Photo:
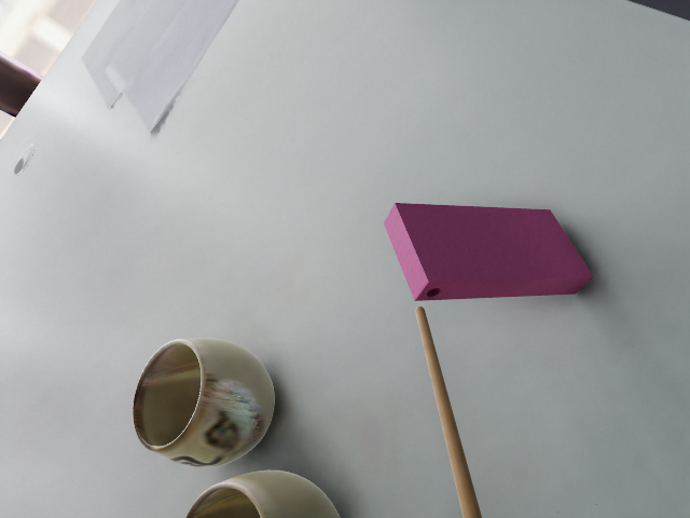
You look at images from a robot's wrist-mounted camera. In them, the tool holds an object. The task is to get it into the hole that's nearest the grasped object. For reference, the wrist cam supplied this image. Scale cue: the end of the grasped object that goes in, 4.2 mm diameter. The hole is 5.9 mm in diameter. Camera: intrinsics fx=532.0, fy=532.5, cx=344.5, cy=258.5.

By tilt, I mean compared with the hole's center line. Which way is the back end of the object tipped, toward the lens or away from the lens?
Toward the lens

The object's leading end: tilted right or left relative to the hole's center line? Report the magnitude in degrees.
5° right

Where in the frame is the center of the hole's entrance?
[433, 292]

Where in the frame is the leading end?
[419, 307]

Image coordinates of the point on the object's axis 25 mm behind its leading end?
[431, 357]

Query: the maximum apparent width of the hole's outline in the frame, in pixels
15

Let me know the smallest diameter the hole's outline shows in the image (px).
7

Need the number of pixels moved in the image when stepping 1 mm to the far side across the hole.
1.2

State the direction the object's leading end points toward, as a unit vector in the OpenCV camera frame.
[-0.08, -0.65, 0.75]

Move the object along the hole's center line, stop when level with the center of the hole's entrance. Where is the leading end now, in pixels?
[415, 298]

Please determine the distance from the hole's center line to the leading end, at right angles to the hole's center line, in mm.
7.8
